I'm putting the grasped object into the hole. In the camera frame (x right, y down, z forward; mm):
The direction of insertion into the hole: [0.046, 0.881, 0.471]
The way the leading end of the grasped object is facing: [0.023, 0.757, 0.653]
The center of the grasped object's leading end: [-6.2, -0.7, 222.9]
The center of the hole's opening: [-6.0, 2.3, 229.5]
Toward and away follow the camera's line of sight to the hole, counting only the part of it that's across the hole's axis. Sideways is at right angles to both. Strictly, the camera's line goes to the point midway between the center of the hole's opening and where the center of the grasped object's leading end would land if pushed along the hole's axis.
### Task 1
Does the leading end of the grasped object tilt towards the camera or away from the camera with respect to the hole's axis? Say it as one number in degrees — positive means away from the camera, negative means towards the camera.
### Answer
13
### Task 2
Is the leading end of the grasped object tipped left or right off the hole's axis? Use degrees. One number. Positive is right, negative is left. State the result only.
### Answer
-1
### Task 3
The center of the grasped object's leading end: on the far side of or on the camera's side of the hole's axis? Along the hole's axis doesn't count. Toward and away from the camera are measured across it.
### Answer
camera's side
